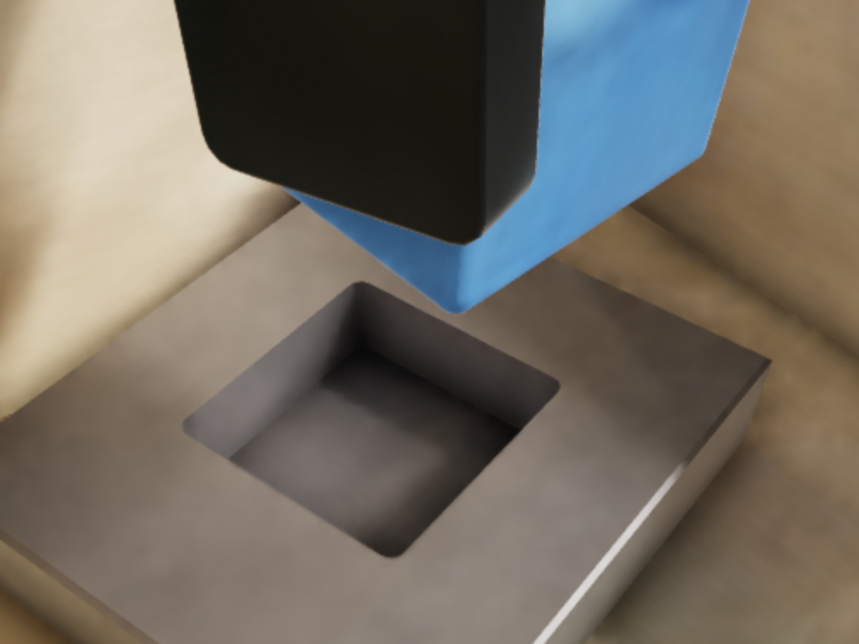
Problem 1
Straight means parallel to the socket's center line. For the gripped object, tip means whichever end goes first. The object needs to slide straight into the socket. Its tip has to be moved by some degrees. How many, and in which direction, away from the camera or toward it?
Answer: 3 degrees, toward the camera.

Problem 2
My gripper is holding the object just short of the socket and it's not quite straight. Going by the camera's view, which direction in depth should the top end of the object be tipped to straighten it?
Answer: Away from the camera

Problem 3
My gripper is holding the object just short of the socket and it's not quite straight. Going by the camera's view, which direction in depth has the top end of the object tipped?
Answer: Toward the camera

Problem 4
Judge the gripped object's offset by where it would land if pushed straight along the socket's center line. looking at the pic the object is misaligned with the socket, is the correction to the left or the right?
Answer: to the left

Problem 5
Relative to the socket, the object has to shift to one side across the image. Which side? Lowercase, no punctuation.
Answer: left

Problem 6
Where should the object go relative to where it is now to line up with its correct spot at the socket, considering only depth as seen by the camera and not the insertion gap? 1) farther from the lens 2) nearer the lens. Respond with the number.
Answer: 1

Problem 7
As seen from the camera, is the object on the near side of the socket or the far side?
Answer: near

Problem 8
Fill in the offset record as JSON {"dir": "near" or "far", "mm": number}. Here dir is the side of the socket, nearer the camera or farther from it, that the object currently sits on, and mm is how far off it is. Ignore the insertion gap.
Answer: {"dir": "near", "mm": 1.5}

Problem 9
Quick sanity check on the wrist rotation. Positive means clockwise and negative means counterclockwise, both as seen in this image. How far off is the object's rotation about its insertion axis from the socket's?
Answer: 9°

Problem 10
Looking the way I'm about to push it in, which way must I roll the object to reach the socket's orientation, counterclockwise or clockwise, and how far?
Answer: Counterclockwise, 9°.

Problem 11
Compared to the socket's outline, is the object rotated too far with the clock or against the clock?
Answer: with
